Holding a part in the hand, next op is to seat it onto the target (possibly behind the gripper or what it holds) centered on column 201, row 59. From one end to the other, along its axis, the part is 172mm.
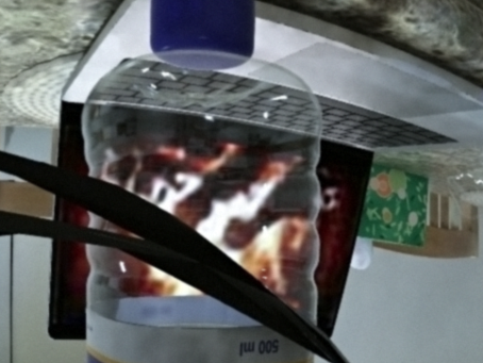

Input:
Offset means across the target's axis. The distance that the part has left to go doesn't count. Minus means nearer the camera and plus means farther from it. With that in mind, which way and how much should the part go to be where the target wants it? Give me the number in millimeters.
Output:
+8.6 mm
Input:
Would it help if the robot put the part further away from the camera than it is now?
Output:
Yes
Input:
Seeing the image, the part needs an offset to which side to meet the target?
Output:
The right
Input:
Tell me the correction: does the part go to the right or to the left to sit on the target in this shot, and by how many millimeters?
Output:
To the right, 0.8 millimeters
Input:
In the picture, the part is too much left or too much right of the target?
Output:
Too much left
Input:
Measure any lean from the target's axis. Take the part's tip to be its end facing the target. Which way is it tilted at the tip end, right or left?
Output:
left
